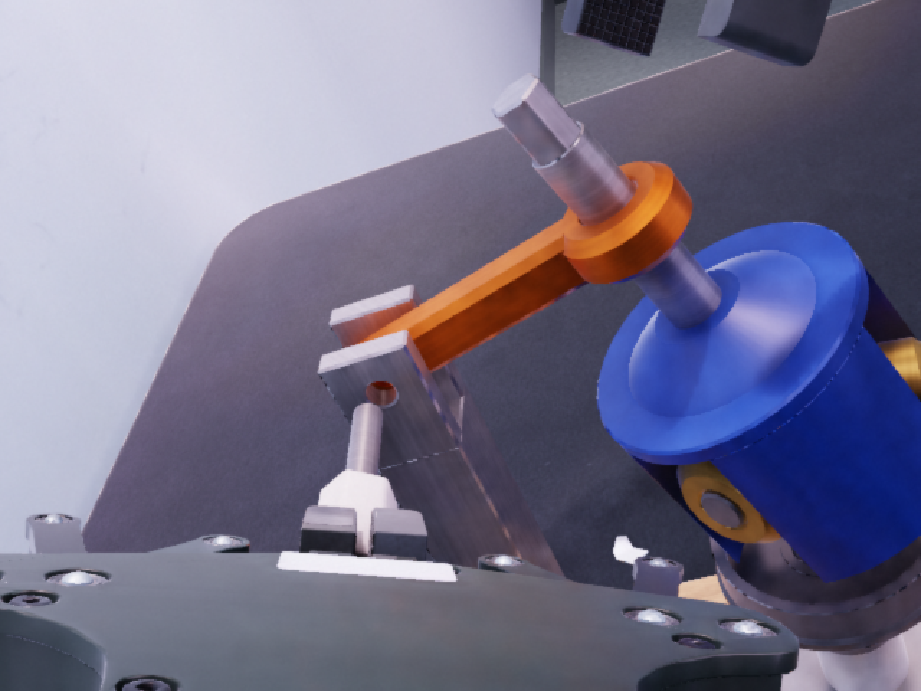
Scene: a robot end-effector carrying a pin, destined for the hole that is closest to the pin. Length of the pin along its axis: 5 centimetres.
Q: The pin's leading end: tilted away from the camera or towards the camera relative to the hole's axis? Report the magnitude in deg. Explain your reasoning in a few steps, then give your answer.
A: Leading end at [368, 412]
30 mm back along its center line: [358, 505]
If it were straight, that would be at [349, 521]
The difference has a component of 16.6 px towards the camera
At about 3.85 px/mm, that's 16.6 / 3.85 = 4.3 mm
Its back end leans asin(4.3 / 30) = 8° that way, so its leading end points away from the camera
Answer: 8° away
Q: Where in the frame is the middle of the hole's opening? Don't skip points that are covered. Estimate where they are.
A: [380, 394]
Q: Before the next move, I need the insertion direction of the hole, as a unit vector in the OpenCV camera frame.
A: [0.05, -0.61, 0.79]
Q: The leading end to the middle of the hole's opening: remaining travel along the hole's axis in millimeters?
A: 6.4 mm
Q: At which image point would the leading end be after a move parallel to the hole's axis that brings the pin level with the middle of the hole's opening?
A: [372, 392]
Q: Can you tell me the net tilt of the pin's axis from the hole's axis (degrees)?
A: 9
